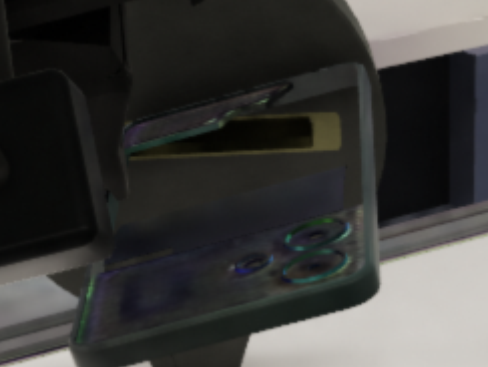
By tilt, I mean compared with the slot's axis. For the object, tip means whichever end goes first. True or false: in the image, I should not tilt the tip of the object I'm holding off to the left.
False
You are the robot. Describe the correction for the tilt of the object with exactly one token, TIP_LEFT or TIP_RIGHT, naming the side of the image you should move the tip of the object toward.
TIP_LEFT
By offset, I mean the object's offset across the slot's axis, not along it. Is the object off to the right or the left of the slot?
It's off to the right.
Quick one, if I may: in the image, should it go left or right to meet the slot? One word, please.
left
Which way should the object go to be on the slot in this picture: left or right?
left
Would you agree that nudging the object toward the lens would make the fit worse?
Yes
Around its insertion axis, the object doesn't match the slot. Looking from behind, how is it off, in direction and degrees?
Counter-clockwise by 14°
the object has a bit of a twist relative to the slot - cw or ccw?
ccw
